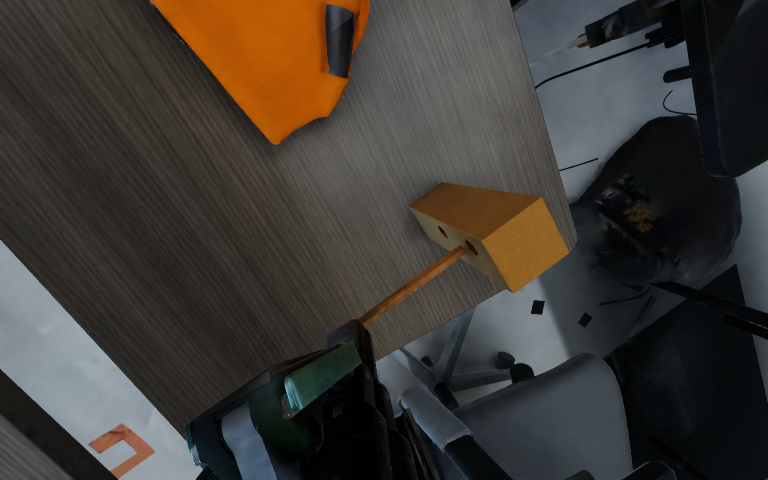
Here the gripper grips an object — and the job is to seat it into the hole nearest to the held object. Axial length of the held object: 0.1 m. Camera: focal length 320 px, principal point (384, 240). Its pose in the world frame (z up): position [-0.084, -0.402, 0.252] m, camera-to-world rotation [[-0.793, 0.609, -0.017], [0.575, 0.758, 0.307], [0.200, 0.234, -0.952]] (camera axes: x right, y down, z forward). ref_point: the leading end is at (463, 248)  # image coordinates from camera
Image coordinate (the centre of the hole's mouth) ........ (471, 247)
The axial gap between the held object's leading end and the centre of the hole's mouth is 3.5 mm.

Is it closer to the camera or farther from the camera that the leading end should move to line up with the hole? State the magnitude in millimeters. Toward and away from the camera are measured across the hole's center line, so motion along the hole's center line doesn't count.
Unclear from this view: probably between 10 mm closer and 1 mm farther. I'd look again from closer, or from another side.
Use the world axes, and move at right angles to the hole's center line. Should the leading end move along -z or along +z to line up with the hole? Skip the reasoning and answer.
+z
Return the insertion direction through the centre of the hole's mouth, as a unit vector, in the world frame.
[-1.00, 0.03, 0.00]
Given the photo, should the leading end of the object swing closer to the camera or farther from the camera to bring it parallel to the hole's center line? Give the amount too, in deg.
3° closer
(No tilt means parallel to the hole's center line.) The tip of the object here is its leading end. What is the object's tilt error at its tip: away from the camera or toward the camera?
The tip is off by 3° away from the camera.
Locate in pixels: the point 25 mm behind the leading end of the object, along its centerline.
(431, 272)
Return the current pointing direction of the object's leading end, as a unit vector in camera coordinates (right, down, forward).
[0.81, -0.58, 0.08]
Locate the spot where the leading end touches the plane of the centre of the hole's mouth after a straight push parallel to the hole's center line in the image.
(468, 245)
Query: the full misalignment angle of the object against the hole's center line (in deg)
3
